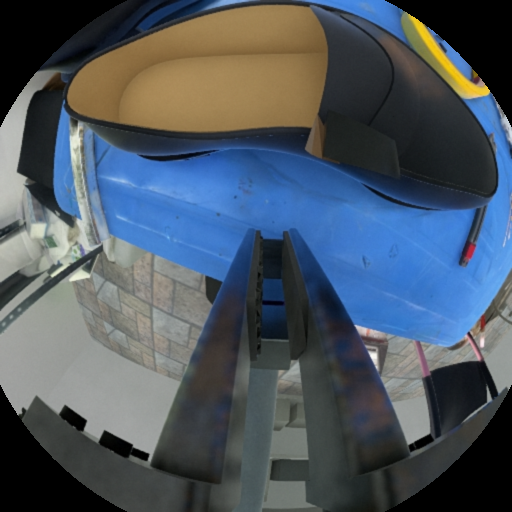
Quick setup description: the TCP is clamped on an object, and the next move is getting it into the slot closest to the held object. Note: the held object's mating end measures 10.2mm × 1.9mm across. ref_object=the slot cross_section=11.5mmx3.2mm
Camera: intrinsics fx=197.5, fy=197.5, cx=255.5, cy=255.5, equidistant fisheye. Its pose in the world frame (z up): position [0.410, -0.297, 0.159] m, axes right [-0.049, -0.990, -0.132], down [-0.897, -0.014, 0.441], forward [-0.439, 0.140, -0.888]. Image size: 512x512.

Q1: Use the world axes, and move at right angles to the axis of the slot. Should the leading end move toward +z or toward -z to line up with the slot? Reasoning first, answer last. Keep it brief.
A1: Move to the right ≈ 0.7 mm, along [-0.03, -1.00, -0.05]
Move further from the camera ≈ -2.1 mm, along [0.00, 0.04, -1.00]
z: 0.7 × -0.05 + -2.1 × -1.0 = 2.1 mm
Final answer: +z
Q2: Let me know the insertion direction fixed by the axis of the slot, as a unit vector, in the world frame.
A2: [-1.00, 0.03, 0.00]
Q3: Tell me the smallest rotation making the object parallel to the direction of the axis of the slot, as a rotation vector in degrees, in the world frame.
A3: [0, 0, 0]
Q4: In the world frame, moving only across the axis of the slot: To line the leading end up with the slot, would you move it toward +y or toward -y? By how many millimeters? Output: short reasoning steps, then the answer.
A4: Move to the right ≈ 0.7 mm, along [-0.03, -1.00, -0.05]
Move further from the camera ≈ -2.1 mm, along [0.00, 0.04, -1.00]
y: 0.7 × -1.0 + -2.1 × 0.04 = -0.8 mm
Final answer: -y, 0.8 mm
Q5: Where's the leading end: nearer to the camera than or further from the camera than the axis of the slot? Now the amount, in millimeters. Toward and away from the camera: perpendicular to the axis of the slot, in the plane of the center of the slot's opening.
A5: Further, 2.1 mm
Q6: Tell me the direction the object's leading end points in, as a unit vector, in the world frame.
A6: [-1.00, 0.04, 0.01]
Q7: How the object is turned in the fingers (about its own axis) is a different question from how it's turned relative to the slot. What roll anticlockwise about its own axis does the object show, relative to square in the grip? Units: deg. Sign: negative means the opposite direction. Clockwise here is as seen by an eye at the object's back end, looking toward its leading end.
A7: -4
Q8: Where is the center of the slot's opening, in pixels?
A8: (272, 302)
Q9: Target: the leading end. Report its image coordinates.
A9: (271, 278)
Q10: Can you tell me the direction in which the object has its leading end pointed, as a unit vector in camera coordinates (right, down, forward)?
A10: [0.01, 0.90, 0.44]
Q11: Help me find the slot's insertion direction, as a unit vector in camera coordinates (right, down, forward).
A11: [0.02, 0.90, 0.44]
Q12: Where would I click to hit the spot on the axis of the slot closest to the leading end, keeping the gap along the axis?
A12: (273, 281)
